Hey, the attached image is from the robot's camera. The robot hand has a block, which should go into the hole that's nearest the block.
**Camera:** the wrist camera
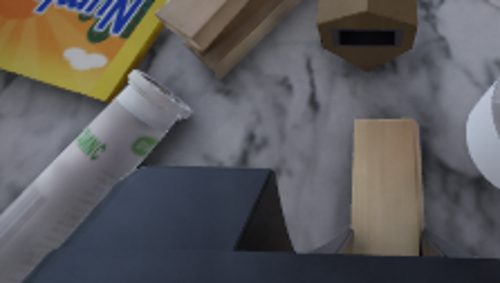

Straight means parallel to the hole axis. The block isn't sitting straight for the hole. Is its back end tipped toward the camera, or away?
Away
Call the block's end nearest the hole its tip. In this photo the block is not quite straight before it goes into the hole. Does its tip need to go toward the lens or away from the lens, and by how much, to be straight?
Away from the lens, 4°
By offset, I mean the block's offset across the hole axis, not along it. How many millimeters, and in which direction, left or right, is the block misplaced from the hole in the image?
9 mm, right
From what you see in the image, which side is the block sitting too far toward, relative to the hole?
The right
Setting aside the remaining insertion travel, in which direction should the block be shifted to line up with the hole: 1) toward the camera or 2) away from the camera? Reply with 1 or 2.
1
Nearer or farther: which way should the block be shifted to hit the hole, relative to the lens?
Nearer
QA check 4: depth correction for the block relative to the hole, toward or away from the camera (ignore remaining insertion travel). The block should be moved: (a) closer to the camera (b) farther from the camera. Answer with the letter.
a
